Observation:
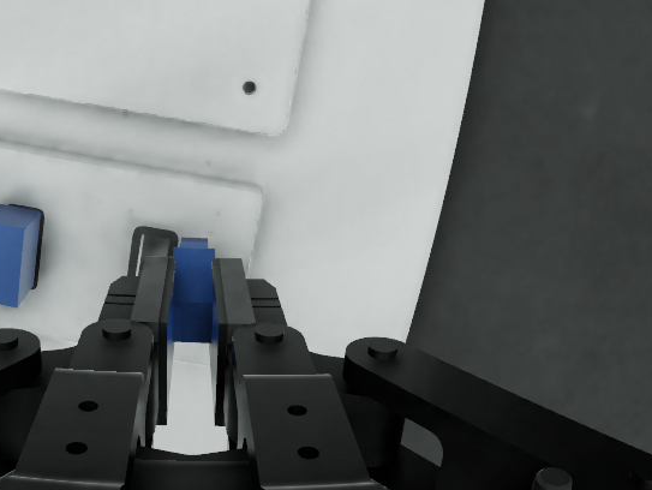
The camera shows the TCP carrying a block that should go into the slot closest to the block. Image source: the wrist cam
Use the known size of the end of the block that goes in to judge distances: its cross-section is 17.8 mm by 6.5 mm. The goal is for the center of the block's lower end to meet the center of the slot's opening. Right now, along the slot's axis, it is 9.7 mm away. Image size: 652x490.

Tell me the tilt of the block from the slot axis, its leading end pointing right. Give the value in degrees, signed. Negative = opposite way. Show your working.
Leading end at (193, 271)
20 mm back along its center line: (192, 309)
If it were straight, that would be at (189, 302)
The difference has a component of 4.0 px right
At about 4.6 px/mm, that's 4.0 / 4.6 = 0.9 mm
Its tail end leans asin(0.9 / 20) = 3° that way, so its leading end points left
Answer: -3
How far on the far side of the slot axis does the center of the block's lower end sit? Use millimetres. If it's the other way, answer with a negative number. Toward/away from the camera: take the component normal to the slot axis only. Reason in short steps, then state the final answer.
Leading end at (193, 271), slot at (150, 271)
Gap along the axis ≈ 9.7 mm
Pushed straight in, it lands at (194, 258)
Its miss has a component of 21.5 px toward the camera
Scale that way ≈ 3.61 px/mm
Offset = 21.5 / 3.61 = 6.0 mm
Answer: -6.0
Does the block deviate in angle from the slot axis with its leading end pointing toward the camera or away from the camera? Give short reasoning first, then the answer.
If it were straight, the block would be seen about 20° from end-on
It's seen about 25° from end-on
Its tail end leans 25 - 20 = 5° away from the camera, so its leading end points toward the camera
Answer: Toward
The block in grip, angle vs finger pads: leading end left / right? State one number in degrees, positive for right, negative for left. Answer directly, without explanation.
0
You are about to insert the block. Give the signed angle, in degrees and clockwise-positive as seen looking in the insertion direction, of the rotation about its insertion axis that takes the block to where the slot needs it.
+7°
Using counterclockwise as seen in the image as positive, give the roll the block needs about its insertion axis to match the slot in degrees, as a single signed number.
-7
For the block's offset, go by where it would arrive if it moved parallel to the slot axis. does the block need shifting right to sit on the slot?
no
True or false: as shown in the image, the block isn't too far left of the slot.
True
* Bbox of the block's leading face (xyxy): [178, 237, 207, 303]
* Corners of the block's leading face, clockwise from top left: (181, 237), (207, 238), (204, 303), (178, 302)
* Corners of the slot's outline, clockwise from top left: (141, 233), (170, 238), (159, 307), (131, 302)
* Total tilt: 5°
